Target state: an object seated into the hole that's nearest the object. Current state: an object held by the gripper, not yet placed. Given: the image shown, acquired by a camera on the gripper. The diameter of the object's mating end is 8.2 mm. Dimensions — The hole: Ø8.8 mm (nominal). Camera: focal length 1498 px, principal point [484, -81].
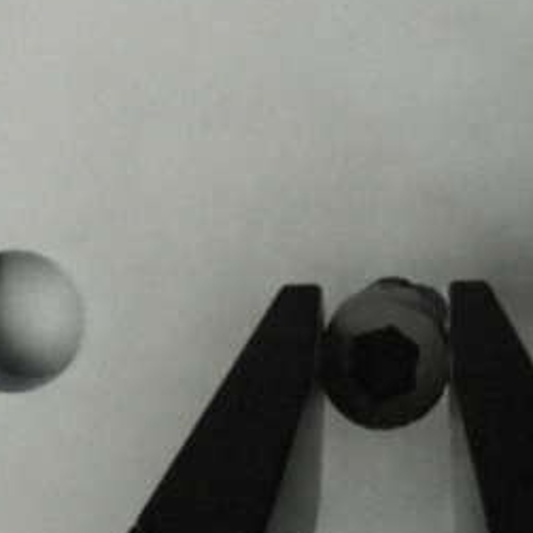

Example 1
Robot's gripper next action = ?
Move the object 2.5 mm right and 3.1 mm down in the image. Then push it straight in.

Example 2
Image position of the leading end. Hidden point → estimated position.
[391, 311]

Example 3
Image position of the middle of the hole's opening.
[415, 320]

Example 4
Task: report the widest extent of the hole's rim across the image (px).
73 px

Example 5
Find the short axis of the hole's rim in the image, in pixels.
71 px

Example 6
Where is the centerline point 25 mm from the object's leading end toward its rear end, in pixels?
[385, 357]

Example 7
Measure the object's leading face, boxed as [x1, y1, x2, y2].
[355, 275, 426, 348]

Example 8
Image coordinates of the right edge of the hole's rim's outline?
[451, 320]

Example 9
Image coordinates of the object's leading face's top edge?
[391, 275]

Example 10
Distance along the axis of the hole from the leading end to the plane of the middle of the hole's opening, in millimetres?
Unclear from nearly end-on: probably 0 to 20 mm. A look from the side would settle it.
